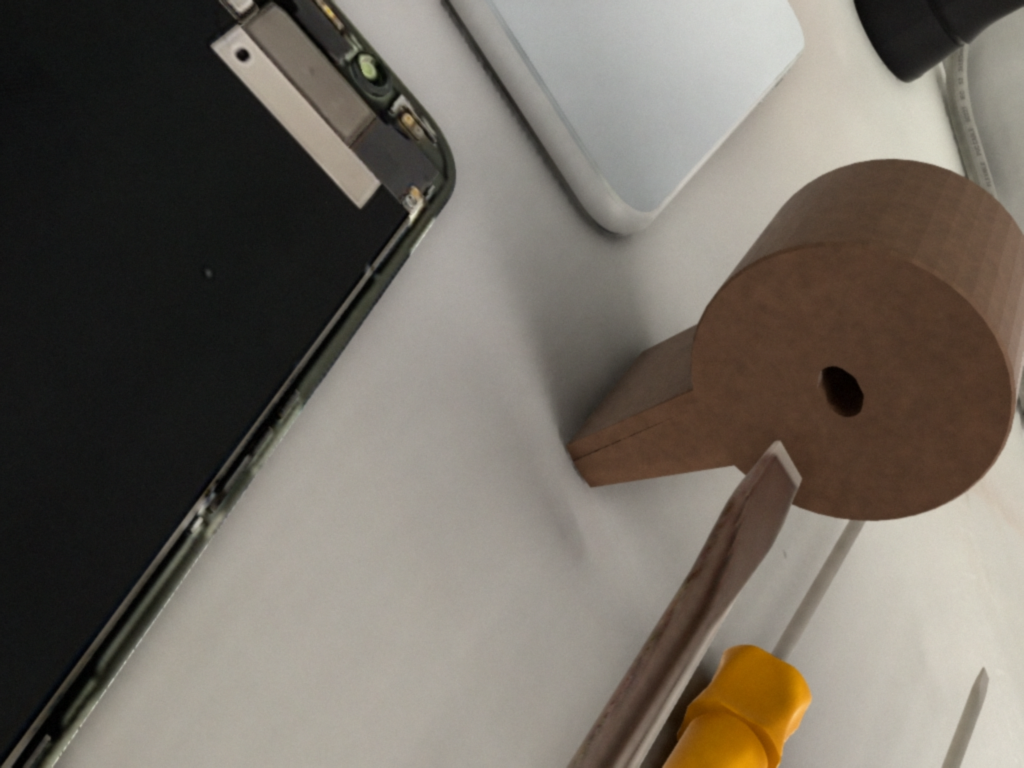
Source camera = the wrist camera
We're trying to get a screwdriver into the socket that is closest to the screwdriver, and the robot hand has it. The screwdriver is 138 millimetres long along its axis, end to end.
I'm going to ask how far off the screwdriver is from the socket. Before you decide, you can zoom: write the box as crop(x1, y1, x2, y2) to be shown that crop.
crop(544, 170, 1024, 650)
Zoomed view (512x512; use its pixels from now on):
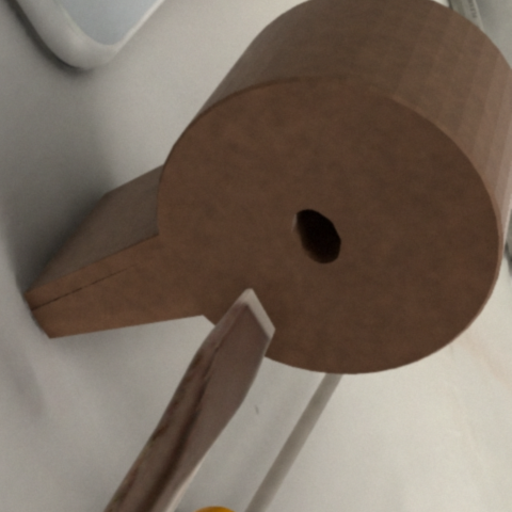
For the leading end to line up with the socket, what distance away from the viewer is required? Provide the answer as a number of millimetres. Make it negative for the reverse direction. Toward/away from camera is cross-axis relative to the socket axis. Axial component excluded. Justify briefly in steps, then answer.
Leading end at (260,309), socket at (316,236)
Gap along the axis ≈ 27.4 mm
Pushed straight in, it lands at (315,196)
Its miss has a component of 37.0 px toward the viewer
Scale that way ≈ 6.79 px/mm
Offset = 37.0 / 6.79 = 5.4 mm
Answer: 5.4
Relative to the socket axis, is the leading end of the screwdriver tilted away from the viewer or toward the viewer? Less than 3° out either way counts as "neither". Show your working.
If it were straight, the screwdriver would be seen about 36° from end-on
It's seen about 47° from end-on
Its tail end leans 47 - 36 = 11° away from the viewer, so its leading end points toward the viewer
Answer: toward
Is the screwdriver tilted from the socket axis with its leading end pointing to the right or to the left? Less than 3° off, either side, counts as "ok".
right
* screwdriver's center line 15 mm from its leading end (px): (203,403)
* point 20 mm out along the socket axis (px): (278,318)
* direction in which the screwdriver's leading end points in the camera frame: [0.54, -0.58, 0.61]
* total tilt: 12°
